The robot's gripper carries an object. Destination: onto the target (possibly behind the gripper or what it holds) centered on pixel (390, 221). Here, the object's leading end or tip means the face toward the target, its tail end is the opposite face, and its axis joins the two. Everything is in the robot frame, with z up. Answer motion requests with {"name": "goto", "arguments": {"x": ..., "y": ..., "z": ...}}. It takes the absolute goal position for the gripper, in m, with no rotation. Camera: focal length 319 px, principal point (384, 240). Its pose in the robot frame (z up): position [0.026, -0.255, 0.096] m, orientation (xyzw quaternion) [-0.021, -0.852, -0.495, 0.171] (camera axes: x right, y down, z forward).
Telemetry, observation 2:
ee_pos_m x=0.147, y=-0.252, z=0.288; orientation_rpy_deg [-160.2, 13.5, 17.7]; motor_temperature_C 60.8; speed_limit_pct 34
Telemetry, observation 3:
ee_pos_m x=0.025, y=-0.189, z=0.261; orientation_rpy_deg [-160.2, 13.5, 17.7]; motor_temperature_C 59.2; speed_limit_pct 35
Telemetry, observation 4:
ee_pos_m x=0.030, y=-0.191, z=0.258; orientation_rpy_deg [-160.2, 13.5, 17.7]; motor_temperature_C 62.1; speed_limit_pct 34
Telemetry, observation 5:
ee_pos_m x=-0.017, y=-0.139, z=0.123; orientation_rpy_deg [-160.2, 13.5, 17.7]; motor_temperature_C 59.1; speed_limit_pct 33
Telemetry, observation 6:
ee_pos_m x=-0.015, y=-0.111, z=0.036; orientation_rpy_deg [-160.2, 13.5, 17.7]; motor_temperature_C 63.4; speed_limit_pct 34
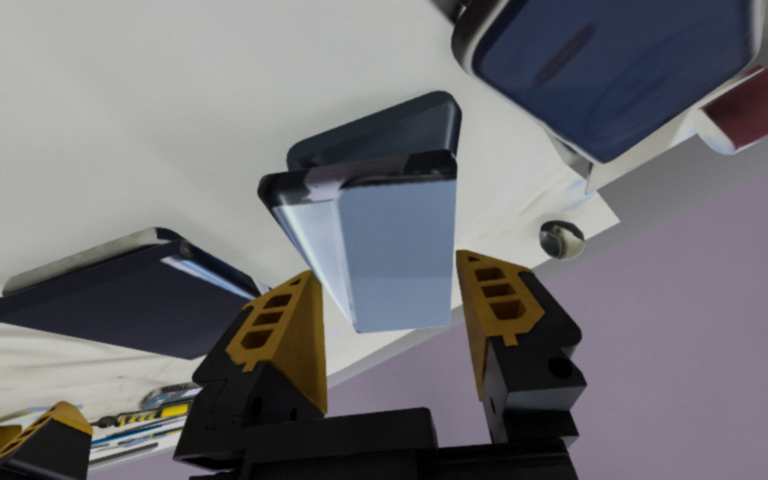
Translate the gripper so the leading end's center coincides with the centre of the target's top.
{"name": "goto", "arguments": {"x": -0.027, "y": -0.114, "z": 0.013}}
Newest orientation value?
[-160.2, 13.5, 17.7]
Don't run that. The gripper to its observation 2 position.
{"name": "goto", "arguments": {"x": 0.147, "y": -0.252, "z": 0.288}}
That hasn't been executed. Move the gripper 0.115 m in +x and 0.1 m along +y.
{"name": "goto", "arguments": {"x": 0.100, "y": -0.011, "z": 0.036}}
